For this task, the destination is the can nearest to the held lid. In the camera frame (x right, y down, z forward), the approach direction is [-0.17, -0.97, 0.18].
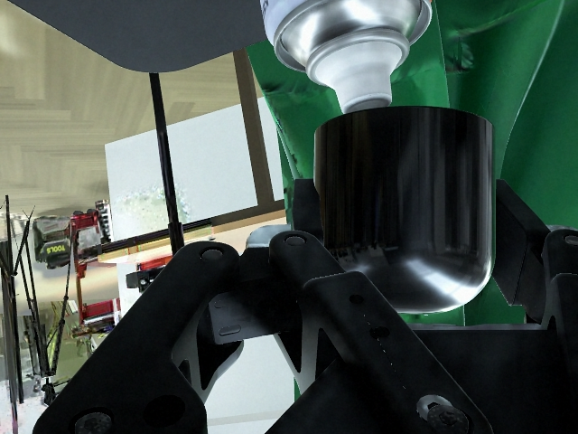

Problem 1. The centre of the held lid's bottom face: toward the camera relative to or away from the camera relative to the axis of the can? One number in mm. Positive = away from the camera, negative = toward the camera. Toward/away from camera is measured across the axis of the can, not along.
3

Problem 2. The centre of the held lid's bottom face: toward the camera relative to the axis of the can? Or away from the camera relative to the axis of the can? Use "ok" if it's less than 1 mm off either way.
away
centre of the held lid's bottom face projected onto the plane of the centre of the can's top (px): [395, 104]
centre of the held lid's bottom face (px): [402, 136]

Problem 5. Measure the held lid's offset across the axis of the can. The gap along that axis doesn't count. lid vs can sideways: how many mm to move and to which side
8 mm, left

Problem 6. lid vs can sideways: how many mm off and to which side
8 mm, right
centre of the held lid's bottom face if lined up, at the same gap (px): [374, 139]
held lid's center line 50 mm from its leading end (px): [400, 302]
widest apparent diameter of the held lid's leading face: 181 px
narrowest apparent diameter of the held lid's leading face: 54 px

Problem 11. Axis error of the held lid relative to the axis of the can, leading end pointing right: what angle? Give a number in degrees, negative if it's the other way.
12
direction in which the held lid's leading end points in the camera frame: [0.04, -0.99, 0.15]
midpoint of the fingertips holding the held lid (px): [392, 201]
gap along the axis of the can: 10 mm
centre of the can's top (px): [367, 108]
